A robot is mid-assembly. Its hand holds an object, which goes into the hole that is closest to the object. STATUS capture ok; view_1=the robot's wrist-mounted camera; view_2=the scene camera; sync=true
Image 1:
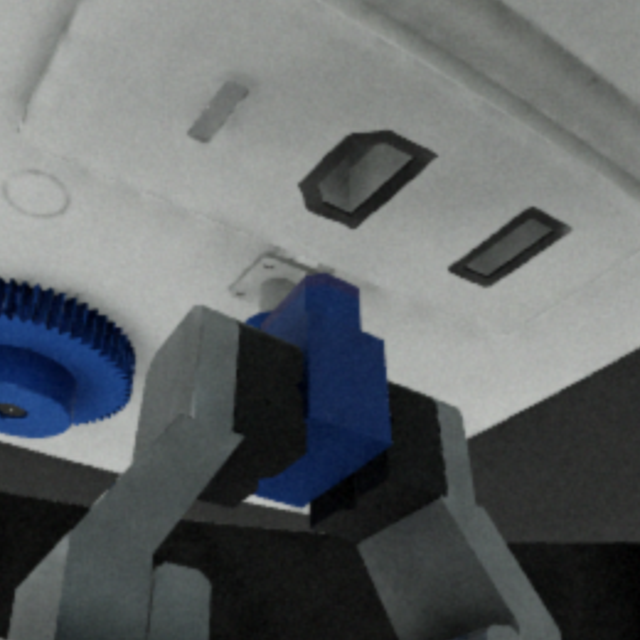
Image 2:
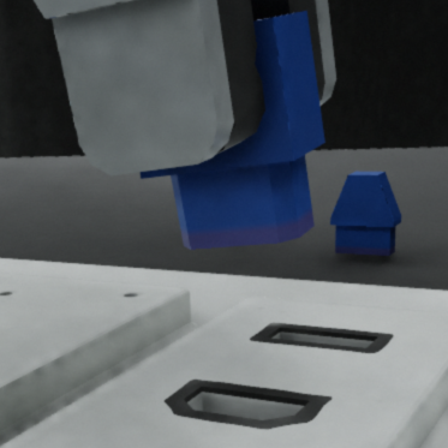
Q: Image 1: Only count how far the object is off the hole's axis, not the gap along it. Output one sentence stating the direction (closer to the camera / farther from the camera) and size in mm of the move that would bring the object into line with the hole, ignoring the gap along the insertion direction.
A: Move it 0.9 mm farther from the camera.
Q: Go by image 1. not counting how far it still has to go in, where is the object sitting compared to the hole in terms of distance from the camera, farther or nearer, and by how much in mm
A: nearer, 0.9 mm
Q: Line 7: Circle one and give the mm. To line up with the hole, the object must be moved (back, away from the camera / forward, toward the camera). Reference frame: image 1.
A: Back, away from the camera, 0.9 mm
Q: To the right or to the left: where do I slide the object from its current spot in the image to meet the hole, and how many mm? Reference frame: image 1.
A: To the right, 9.3 mm
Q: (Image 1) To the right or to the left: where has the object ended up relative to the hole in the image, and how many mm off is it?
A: To the left, 9.3 mm
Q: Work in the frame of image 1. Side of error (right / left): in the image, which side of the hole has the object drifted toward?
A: Left
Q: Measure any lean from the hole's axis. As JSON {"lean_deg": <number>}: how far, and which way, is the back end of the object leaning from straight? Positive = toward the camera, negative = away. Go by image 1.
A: {"lean_deg": 8}
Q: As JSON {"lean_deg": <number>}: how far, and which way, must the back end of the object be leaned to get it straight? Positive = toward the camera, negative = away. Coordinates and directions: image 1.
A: {"lean_deg": -8}
